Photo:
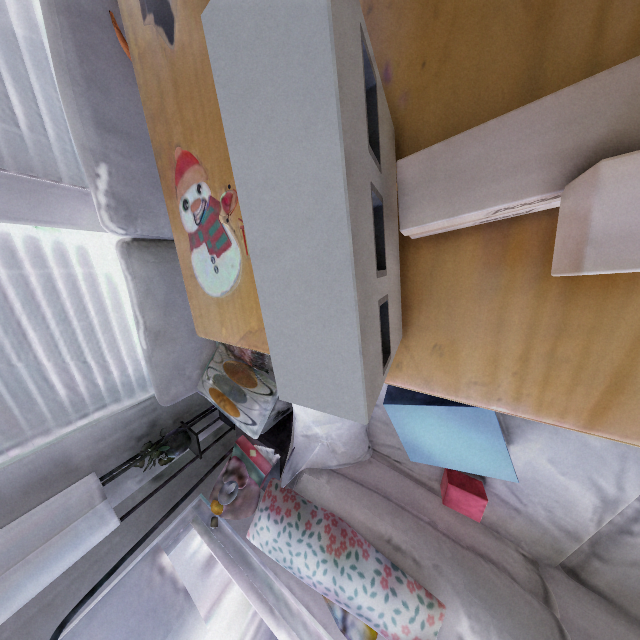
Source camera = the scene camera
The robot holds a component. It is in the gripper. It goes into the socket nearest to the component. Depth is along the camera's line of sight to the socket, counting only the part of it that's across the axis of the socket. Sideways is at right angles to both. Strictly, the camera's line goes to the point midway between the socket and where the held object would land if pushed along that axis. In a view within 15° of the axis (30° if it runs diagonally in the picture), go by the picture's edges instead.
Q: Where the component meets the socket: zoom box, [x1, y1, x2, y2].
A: [280, 0, 640, 360]
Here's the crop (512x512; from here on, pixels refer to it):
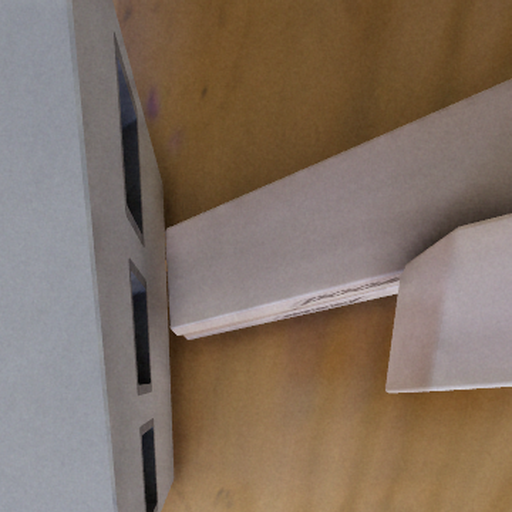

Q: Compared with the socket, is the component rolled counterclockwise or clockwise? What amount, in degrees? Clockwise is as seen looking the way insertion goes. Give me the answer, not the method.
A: Clockwise, 5°

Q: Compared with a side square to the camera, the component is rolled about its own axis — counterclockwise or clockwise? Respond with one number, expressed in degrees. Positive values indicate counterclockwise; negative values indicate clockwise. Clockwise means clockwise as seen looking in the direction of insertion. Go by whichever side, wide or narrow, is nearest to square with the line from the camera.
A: -8

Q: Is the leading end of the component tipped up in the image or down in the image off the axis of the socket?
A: Up
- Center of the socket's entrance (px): (142, 334)
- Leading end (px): (413, 323)
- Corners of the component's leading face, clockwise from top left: (399, 266), (455, 225), (429, 391), (382, 393)
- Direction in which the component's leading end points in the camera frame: [-0.86, -0.03, 0.51]
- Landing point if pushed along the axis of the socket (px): (144, 368)
